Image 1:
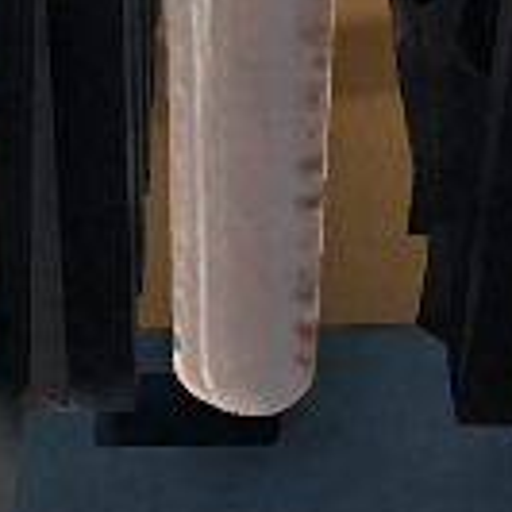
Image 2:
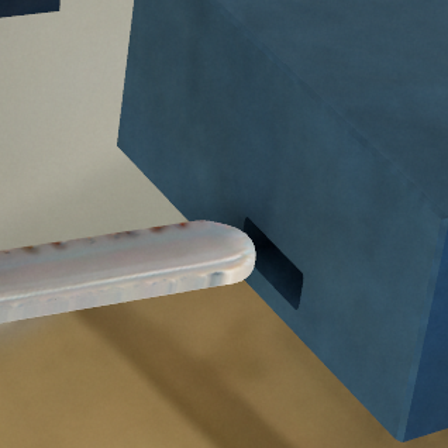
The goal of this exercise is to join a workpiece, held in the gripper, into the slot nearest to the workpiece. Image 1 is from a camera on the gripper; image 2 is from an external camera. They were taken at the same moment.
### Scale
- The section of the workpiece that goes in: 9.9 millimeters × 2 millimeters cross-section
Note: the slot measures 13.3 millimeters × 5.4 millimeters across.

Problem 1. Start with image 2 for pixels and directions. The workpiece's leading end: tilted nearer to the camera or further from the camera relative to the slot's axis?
Nearer
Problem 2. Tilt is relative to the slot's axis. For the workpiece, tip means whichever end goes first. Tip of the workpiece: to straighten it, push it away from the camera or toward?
Away
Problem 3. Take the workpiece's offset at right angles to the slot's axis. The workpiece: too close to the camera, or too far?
Too far
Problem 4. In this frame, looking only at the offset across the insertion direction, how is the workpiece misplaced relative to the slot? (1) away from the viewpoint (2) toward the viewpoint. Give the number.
1
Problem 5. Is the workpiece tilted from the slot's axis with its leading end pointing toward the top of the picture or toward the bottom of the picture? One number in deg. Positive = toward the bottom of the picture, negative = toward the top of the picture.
4
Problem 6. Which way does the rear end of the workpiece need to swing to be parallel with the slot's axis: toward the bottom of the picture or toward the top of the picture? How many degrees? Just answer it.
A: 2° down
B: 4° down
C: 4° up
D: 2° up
B
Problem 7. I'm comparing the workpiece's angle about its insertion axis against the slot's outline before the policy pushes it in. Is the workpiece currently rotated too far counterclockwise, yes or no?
No.
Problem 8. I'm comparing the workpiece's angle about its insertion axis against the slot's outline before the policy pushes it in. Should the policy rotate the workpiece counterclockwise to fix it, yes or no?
Yes.
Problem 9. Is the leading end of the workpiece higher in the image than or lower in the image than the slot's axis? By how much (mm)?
Higher, 2.3 mm
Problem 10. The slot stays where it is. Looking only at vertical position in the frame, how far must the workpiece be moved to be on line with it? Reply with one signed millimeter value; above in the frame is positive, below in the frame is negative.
-2.3 mm
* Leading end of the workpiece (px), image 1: [238, 402]
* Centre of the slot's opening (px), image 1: [187, 408]
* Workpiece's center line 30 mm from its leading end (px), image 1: [243, 99]
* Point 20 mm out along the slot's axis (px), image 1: [147, 218]
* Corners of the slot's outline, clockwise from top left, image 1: [100, 373], [280, 370], [279, 445], [91, 447]
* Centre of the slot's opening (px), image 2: [271, 263]
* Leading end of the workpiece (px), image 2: [252, 247]
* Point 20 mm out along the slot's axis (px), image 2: [122, 300]
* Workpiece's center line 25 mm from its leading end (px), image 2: [53, 279]
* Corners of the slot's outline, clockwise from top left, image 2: [245, 214], [304, 275], [297, 312], [239, 251]
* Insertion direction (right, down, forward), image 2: [0.77, -0.20, 0.60]
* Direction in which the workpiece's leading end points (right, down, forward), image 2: [0.84, -0.14, 0.52]
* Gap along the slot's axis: 0.3 mm
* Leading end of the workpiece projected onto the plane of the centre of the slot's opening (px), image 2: [255, 247]
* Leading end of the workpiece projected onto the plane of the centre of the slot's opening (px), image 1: [239, 405]
